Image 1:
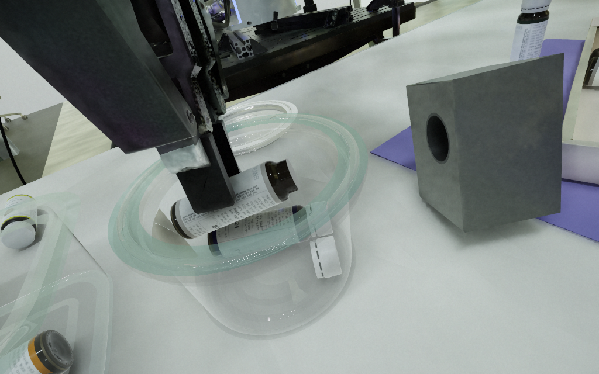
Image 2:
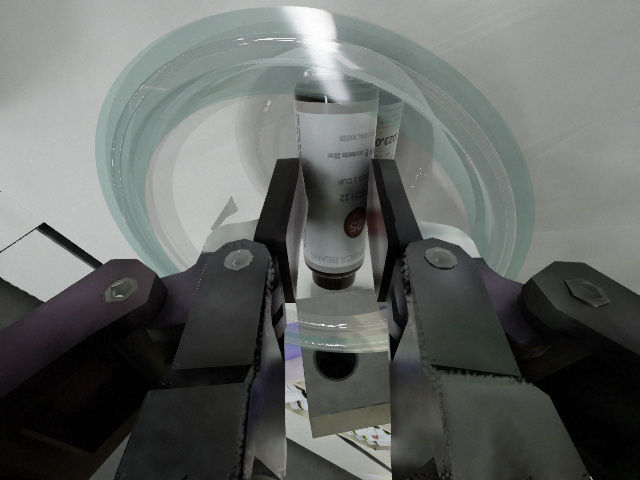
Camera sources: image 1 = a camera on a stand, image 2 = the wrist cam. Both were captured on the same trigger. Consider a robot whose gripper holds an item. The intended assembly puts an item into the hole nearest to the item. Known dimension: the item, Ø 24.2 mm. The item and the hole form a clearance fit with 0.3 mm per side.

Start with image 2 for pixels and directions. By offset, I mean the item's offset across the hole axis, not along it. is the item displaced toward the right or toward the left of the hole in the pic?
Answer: toward the left
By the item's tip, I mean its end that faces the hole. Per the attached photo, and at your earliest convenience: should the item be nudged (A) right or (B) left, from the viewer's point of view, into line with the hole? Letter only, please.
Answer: A
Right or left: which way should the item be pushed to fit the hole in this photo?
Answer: It should be pushed to the right.
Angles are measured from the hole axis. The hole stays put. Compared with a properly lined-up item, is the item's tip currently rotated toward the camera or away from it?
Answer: The tip is rotated 11° toward the camera.
